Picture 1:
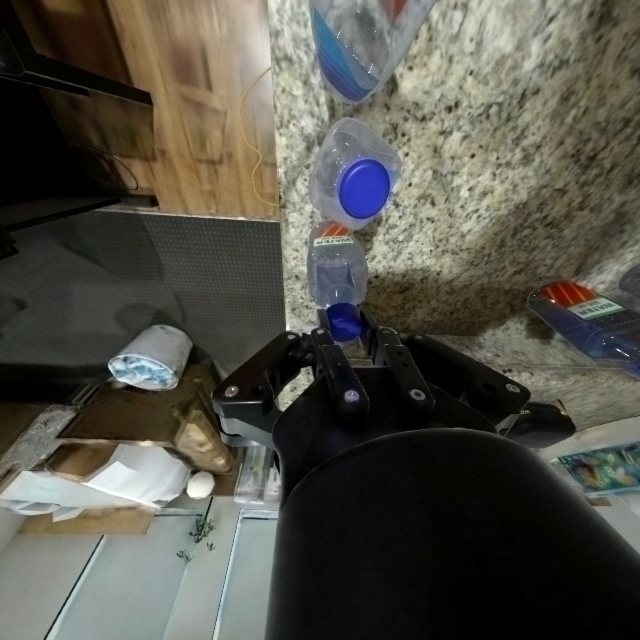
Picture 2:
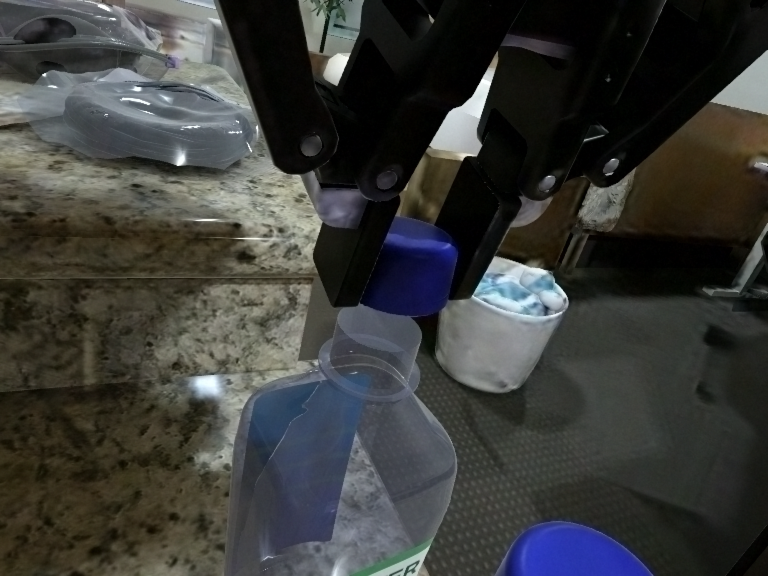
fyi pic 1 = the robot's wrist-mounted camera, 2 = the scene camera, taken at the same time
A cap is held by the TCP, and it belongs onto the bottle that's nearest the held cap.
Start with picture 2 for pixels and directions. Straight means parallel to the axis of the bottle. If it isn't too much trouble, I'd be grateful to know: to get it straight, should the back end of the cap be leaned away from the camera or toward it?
Toward
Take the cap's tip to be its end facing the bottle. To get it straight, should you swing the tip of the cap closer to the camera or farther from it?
farther
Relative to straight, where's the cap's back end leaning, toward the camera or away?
It's leaning away from the camera.
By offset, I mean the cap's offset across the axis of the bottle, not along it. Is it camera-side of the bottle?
No.
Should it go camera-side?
Yes.
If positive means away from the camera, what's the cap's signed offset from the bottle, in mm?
+1.5 mm
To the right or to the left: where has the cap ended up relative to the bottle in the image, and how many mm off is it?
To the right, 1.4 mm
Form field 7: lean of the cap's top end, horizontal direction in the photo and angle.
Left, 3°
